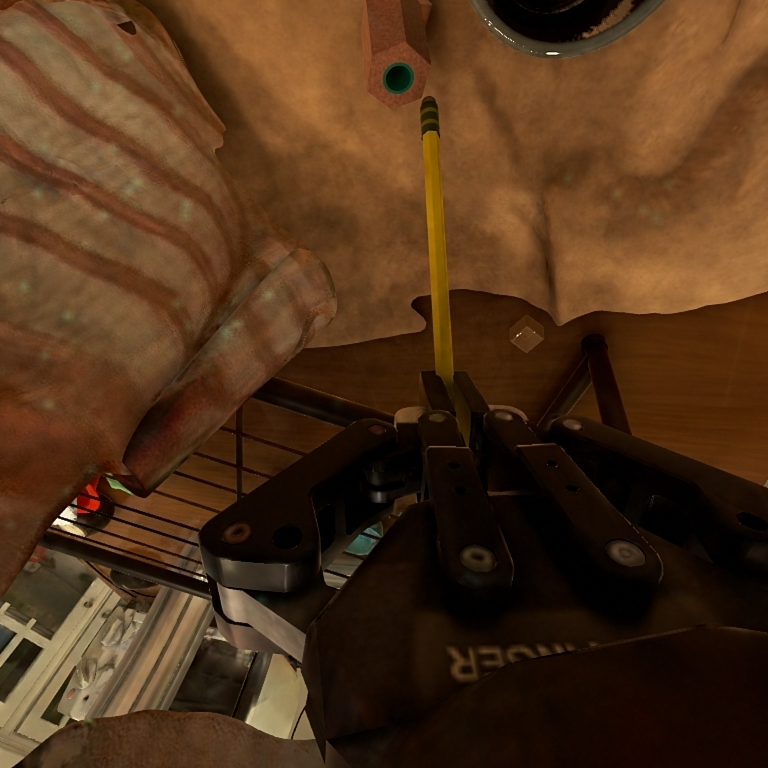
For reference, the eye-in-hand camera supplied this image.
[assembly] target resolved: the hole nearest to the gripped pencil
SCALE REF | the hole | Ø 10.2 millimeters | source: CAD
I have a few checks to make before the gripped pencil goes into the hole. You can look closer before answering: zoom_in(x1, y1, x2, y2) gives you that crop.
zoom_in(350, 30, 500, 180)
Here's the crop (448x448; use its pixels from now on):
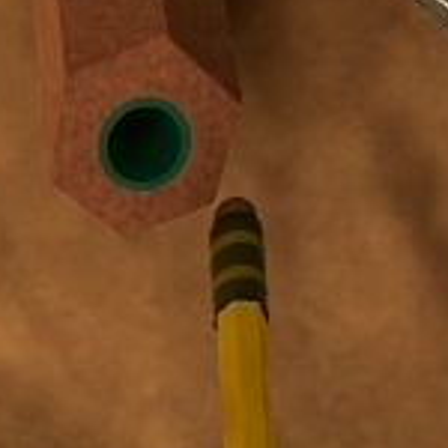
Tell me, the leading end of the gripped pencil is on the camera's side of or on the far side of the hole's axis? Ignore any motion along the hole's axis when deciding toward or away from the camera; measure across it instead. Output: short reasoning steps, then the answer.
Leading end at [234, 210], hole at [144, 145]
Gap along the axis ≈ 0.4 mm
Pushed straight in, it lands at [234, 209]
Its miss has a component of 84.7 px away from the camera
Scale that way ≈ 6.83 px/mm
Offset = 84.7 / 6.83 = 12.4 mm
=> Far side
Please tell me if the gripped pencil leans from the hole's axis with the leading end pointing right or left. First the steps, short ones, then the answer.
Leading end at [234, 210]
30 mm back along its center line: [245, 396]
If it were straight, that would be at [260, 369]
The difference has a component of 17.8 px left
At about 7.42 px/mm, that's 17.8 / 7.42 = 2.4 mm
Its rear end leans asin(2.4 / 30) = 5° that way, so its leading end points right
=> Right
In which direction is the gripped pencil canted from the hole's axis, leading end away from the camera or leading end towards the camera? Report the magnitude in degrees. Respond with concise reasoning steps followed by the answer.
Leading end at [234, 210]
30 mm back along its center line: [245, 396]
If it were straight, that would be at [260, 369]
The difference has a component of 26.0 px away from the camera
At about 5.84 px/mm, that's 26.0 / 5.84 = 4.5 mm
Its rear end leans asin(4.5 / 30) = 9° that way, so its leading end points towards the camera
=> Towards, 9 degrees
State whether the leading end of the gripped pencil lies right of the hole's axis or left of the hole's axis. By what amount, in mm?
Right, 11.0 mm
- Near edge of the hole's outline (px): [137, 107]
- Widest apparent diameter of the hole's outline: 79 px
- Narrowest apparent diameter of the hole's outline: 72 px
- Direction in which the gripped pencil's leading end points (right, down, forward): [-0.03, -0.98, 0.18]
